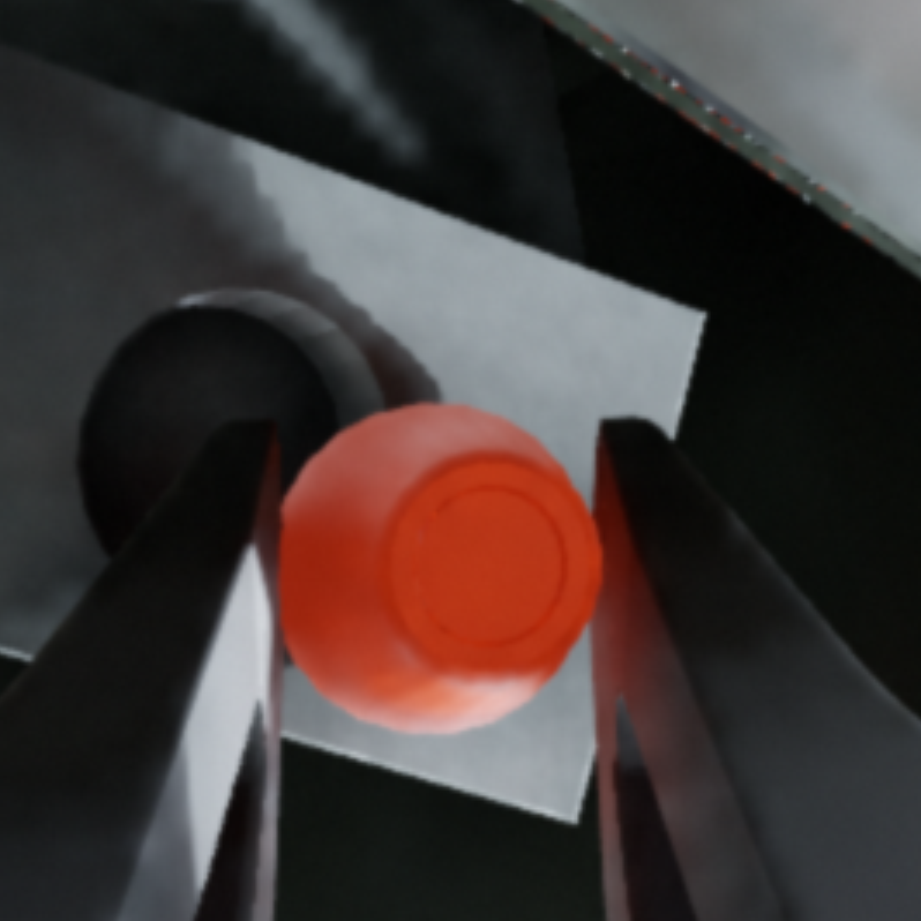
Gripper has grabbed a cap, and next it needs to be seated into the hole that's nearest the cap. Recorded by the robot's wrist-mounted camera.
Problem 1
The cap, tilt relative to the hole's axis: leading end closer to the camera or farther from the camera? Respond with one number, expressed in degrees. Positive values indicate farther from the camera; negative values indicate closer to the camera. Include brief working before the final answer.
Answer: If it were straight, the cap would be seen about 19° from end-on
It's seen about 4° from end-on
Its tail end leans 19 - 4 = 15° closer to the camera, so its leading end points farther from the camera
Answer: 15

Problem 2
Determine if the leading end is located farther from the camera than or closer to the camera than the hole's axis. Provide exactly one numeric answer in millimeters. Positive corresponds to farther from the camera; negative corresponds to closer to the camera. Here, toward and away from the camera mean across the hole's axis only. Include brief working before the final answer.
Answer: Leading end at x=424, y=565, hole at x=238, y=450
Gap along the axis ≈ 3.2 mm
Pushed straight in, it lands at x=406, y=564
Its miss has a component of 167.5 px farther from the camera
Scale that way ≈ 15.92 px/mm
Offset = 167.5 / 15.92 = 10.5 mm
Answer: 10.5

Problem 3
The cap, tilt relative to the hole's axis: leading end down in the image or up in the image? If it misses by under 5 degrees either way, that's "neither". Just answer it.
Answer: neither
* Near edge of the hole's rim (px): x=74, y=453
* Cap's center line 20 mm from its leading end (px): x=455, y=565
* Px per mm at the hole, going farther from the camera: 16.3
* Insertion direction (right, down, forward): [-0.36, 0.21, 0.91]
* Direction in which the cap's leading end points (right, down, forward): [-0.11, 0.24, 0.96]
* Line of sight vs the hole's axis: 14 degrees
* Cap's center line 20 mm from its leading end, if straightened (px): x=555, y=572
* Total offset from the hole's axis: 12.6 mm
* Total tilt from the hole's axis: 15 degrees
